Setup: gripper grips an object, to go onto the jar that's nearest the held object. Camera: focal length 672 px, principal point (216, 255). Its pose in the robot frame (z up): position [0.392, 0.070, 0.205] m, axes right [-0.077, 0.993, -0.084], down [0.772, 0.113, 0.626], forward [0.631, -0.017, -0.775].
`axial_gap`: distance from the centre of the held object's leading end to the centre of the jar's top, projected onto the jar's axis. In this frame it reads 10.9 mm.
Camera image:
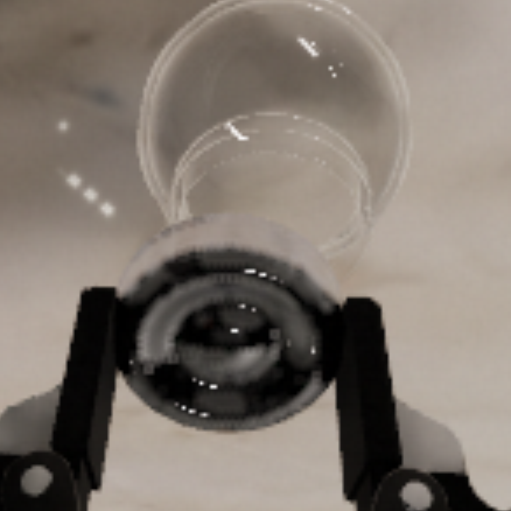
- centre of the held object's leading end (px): (228, 312)
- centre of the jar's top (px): (269, 235)
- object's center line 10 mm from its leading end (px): (228, 338)
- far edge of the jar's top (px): (261, 310)
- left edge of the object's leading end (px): (115, 308)
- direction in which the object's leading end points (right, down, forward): [0.01, -0.51, 0.86]
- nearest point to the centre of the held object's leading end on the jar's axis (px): (267, 265)
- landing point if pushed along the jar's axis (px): (231, 281)
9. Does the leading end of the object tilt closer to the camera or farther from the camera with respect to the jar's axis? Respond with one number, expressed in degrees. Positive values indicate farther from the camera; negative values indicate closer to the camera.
9
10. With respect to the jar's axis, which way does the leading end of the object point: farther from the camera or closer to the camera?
farther
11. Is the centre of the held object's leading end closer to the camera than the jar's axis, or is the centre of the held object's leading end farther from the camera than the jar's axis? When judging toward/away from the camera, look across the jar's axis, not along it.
farther
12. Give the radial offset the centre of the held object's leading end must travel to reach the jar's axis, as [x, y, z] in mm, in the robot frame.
[-15.6, 7.4, 0.0]
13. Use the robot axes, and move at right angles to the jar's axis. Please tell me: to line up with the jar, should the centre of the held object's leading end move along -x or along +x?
-x
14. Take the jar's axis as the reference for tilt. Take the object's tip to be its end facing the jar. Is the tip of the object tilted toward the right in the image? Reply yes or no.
no
